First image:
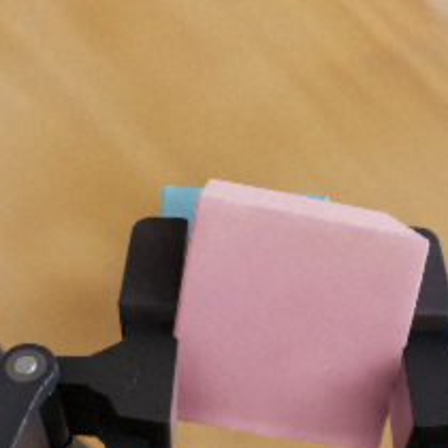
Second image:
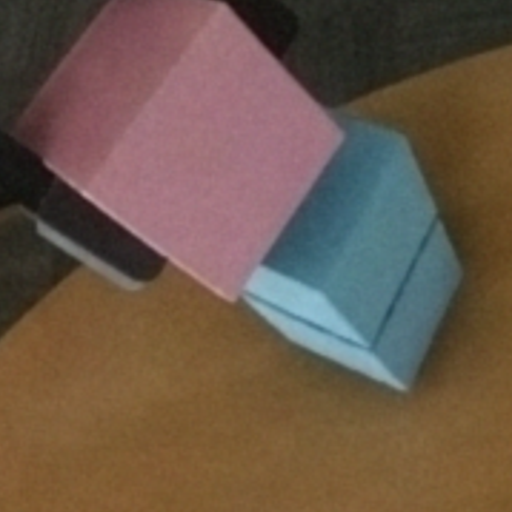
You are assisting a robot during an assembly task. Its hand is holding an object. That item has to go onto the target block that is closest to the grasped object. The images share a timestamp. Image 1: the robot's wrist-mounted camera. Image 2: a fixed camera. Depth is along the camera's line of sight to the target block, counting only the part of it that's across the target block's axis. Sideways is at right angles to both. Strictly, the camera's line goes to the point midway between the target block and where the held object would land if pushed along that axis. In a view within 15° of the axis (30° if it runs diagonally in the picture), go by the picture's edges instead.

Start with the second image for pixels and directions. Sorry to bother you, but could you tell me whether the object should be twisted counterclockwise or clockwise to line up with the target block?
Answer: Counterclockwise
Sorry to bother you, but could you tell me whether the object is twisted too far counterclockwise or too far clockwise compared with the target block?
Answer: Clockwise
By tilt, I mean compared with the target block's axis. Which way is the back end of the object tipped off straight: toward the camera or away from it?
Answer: The back end is tipped away from the camera.
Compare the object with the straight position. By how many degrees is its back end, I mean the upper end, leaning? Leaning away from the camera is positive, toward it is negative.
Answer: +18°
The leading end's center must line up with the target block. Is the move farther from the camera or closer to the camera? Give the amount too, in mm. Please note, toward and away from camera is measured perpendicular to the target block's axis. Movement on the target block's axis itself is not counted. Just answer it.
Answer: farther, 1 mm
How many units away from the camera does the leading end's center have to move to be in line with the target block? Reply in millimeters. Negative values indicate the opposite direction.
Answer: 1
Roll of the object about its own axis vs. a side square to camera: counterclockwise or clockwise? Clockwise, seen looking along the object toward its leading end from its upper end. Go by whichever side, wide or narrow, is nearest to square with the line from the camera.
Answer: counterclockwise
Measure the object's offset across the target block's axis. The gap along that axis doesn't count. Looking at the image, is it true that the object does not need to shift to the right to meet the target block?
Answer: No
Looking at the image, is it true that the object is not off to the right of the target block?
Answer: Yes
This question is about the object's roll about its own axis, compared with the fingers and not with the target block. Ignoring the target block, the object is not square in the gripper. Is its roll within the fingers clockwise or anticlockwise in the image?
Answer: Clockwise
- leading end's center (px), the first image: (281, 283)
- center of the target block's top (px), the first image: (240, 272)
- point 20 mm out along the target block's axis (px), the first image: (240, 251)
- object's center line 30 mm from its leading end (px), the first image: (293, 331)
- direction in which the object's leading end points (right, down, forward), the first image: [-0.04, -0.19, 0.98]
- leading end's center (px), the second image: (236, 189)
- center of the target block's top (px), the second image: (285, 179)
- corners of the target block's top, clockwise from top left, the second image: (260, 78), (407, 133), (320, 295), (170, 223)
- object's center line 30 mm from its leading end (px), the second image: (106, 71)
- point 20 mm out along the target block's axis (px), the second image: (243, 116)
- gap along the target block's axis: 7 mm
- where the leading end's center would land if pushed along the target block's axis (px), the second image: (252, 208)
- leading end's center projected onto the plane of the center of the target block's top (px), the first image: (278, 289)
